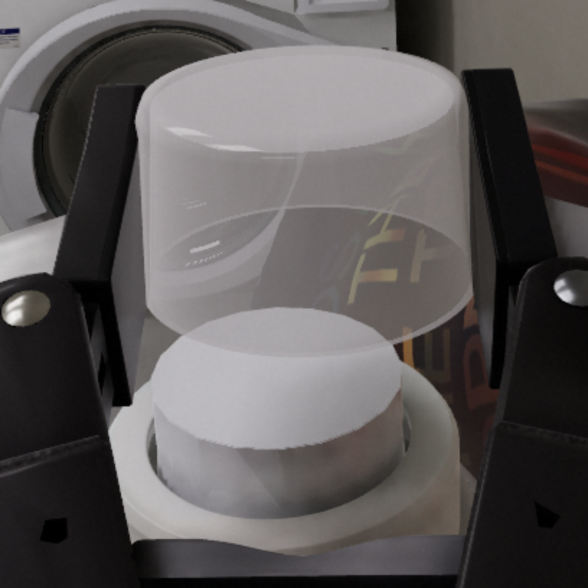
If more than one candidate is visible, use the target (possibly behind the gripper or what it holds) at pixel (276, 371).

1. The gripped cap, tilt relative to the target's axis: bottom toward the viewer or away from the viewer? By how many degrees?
Toward, 3 degrees
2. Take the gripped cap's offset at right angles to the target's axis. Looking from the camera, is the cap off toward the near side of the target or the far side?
Near side
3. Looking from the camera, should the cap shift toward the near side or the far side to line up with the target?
Far side
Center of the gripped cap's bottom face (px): (310, 272)
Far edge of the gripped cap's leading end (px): (305, 206)
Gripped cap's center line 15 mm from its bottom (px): (306, 169)
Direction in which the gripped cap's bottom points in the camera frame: [0.04, 0.97, 0.26]
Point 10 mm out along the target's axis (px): (273, 316)
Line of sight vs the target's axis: 57 degrees
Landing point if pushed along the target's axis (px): (318, 453)
